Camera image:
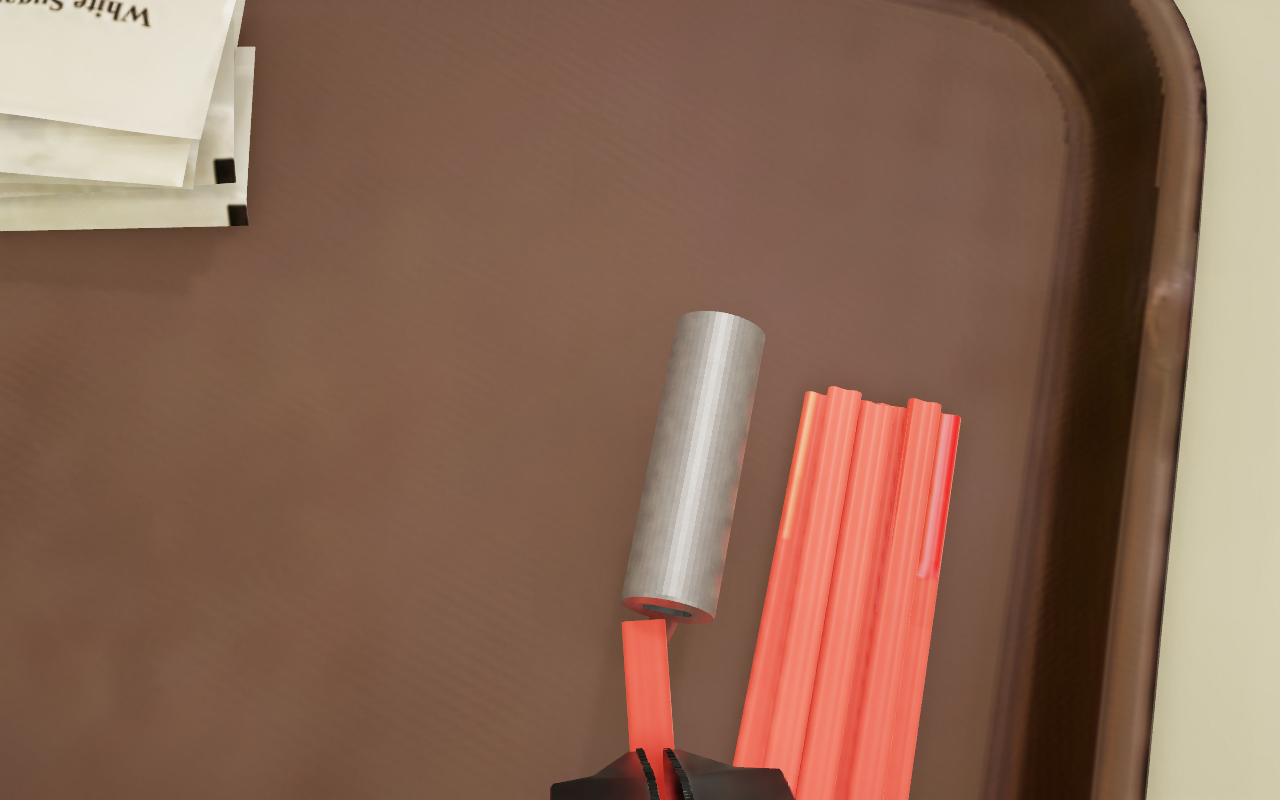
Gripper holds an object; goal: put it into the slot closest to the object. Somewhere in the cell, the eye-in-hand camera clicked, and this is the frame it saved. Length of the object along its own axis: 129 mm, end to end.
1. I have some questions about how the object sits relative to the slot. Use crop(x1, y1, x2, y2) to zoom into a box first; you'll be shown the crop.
crop(490, 580, 710, 800)
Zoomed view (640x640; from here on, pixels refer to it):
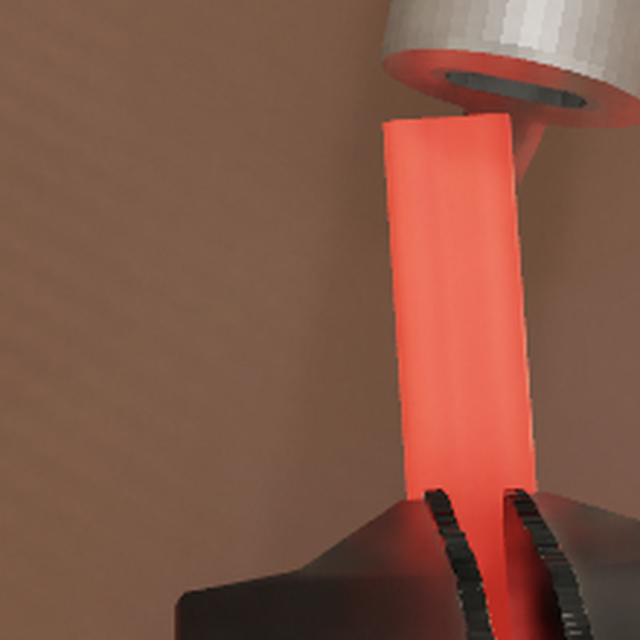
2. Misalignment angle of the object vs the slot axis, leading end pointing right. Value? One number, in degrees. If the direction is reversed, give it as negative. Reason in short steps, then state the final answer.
Leading end at [446, 119]
20 mm back along its center line: [473, 513]
If it were straight, that would be at [370, 503]
The difference has a component of 102.6 px right
At about 19.76 px/mm, that's 102.6 / 19.76 = 5.2 mm
Its tail end leans asin(5.2 / 20) = 15° that way, so its leading end points left
Final answer: -15
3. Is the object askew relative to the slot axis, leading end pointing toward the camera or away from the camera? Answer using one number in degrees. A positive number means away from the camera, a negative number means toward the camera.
-8
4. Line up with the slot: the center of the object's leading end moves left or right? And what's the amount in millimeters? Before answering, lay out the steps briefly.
Leading end at [446, 119], slot at [515, 89]
Gap along the axis ≈ 1.6 mm
Pushed straight in, it lands at [452, 89]
Its miss has a component of 62.4 px left
Scale that way ≈ 19.34 px/mm
Offset = 62.4 / 19.34 = 3.2 mm
Final answer: 3.2 mm right
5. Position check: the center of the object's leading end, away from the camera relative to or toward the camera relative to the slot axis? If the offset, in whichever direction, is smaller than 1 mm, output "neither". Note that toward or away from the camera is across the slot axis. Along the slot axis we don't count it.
Away
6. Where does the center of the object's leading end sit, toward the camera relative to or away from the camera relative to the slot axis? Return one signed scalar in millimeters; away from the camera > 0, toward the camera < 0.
2.9
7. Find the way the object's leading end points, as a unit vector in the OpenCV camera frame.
[-0.07, -0.97, 0.22]
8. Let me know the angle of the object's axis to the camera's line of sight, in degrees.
85
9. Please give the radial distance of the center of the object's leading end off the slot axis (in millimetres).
4.3
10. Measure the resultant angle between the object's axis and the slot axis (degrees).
17
